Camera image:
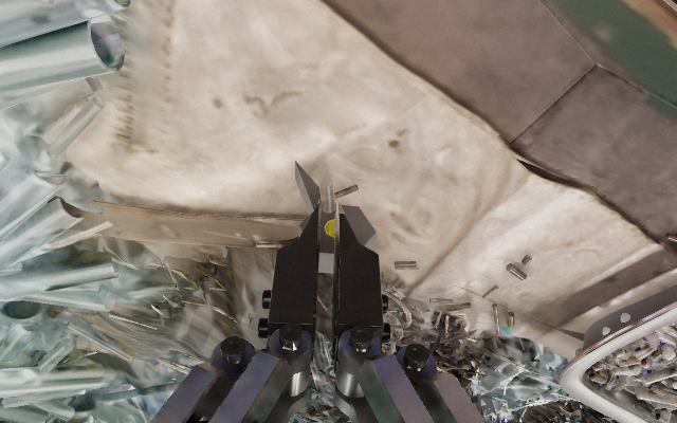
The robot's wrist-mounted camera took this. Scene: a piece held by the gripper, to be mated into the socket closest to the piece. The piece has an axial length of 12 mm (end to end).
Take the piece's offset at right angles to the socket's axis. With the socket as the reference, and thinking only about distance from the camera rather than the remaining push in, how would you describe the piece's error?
Closer to the camera than the target

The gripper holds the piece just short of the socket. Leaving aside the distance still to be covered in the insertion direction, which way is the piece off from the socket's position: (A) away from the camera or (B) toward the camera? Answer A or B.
B

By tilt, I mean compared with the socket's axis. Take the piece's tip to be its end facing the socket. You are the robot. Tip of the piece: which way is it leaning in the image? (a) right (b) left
a

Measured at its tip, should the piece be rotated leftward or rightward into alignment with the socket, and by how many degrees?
Leftward, 6°

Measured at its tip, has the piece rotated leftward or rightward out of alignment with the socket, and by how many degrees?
Rightward, 6°

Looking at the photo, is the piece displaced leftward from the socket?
Yes

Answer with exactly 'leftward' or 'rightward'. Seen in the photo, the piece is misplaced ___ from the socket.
leftward
